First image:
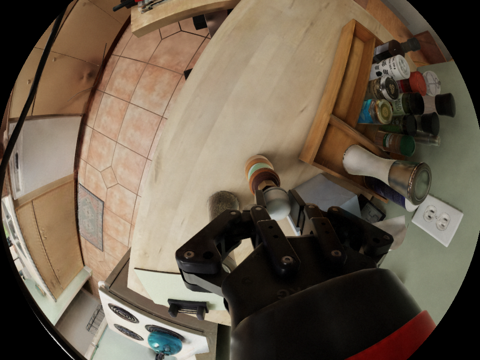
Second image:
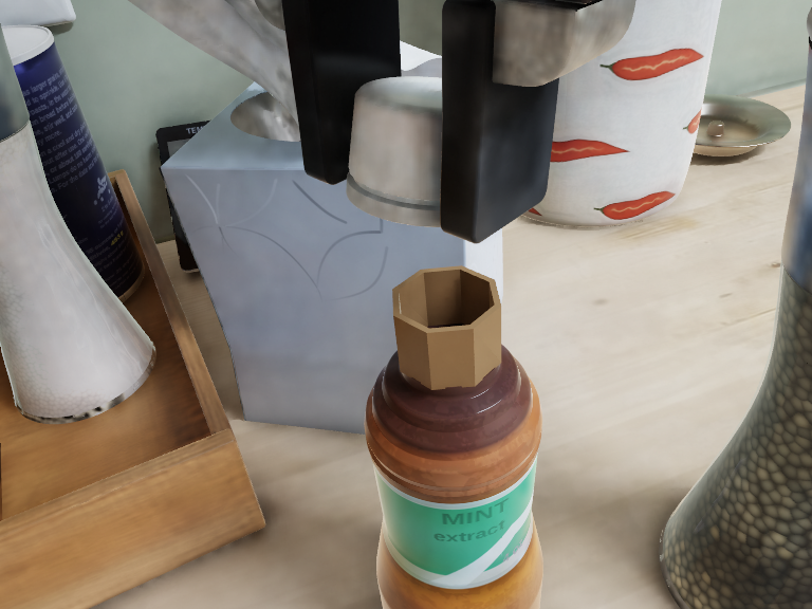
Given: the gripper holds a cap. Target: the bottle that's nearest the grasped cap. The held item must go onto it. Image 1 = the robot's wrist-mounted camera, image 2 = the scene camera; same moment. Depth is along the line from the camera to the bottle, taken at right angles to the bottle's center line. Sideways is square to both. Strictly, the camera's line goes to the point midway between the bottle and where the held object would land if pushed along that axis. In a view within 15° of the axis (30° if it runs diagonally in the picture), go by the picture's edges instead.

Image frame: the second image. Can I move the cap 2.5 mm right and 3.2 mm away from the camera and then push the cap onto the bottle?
Not yet. Tilt the cap's rear end 9° left and 8° toward the camera, pivoting on its leading end. Then make that move, and guide it straight on.
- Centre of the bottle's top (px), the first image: [269, 193]
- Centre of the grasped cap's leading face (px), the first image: [274, 199]
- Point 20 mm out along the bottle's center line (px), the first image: [272, 200]
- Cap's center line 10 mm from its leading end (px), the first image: [275, 204]
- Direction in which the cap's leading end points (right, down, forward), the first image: [0.01, -0.47, 0.88]
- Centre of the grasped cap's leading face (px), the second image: [425, 196]
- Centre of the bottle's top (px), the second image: [445, 297]
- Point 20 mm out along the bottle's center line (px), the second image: [440, 217]
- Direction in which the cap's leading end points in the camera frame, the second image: [-0.07, 0.87, 0.50]
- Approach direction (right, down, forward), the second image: [0.09, 0.79, 0.61]
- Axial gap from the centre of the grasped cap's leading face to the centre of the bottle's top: 26.6 mm
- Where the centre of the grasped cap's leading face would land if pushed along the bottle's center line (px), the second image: [434, 307]
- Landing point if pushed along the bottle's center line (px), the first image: [269, 190]
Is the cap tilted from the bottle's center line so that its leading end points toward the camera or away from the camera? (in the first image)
Toward
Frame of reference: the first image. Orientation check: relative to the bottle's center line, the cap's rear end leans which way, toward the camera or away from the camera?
Away
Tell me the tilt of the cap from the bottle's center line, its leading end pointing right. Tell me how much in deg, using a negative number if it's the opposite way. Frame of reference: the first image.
7
